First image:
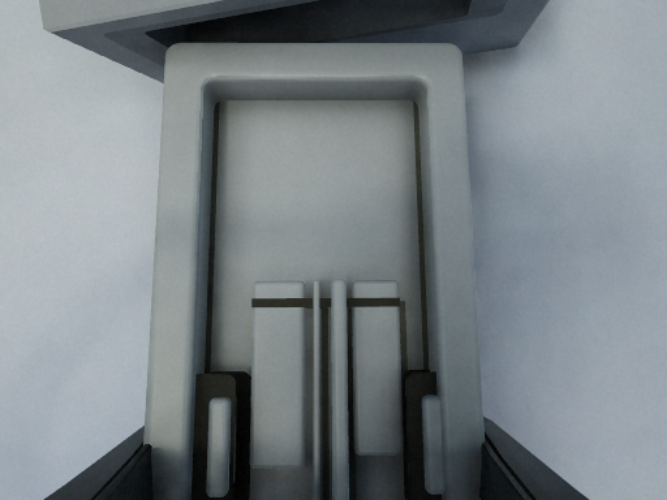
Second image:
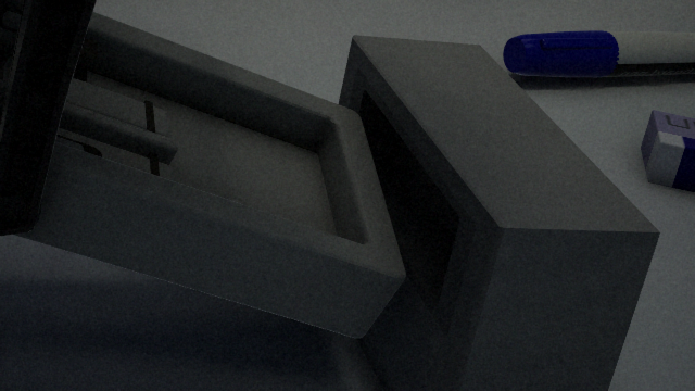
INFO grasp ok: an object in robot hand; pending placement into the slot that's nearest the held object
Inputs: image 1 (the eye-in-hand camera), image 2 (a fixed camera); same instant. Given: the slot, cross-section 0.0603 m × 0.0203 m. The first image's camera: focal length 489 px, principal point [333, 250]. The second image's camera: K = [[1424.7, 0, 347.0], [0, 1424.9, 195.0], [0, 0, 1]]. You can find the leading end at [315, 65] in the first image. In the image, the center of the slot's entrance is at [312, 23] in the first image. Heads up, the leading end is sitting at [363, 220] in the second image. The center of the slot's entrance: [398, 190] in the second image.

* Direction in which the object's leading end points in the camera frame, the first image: [-0.01, -0.98, 0.17]
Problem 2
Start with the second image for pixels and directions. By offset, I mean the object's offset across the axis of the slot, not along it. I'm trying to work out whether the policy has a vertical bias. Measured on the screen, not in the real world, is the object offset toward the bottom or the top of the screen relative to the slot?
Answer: Bottom
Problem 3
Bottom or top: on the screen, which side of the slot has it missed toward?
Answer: bottom
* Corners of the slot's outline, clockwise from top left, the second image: [364, 88], [460, 218], [436, 308], [346, 168]
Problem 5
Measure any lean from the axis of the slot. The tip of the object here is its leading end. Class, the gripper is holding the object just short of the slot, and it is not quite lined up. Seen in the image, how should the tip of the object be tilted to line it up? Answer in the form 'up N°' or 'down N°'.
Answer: up 15.5°
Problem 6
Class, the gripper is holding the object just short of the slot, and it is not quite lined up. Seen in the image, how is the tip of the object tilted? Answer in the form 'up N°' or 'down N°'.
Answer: down 15.5°
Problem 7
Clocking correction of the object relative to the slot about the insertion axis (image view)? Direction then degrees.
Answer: CCW 10.9 deg
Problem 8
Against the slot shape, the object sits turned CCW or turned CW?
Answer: CW
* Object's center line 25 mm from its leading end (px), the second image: [259, 184]
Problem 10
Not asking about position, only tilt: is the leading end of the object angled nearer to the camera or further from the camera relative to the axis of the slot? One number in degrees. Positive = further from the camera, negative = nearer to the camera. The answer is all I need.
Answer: 5.1
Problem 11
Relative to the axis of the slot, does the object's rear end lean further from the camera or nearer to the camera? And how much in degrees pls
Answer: 5.1° nearer
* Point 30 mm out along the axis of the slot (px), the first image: [329, 179]
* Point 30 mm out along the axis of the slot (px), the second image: [261, 185]
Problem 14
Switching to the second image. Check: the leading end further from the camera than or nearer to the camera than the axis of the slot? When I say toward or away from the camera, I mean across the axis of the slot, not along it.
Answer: Further
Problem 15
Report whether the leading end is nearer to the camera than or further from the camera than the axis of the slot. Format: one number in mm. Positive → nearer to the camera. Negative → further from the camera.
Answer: -5.4
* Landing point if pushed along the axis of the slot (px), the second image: [387, 221]
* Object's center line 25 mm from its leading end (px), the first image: [315, 178]
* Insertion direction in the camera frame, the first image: [-0.11, -0.99, -0.09]
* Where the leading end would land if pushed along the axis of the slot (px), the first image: [312, 38]
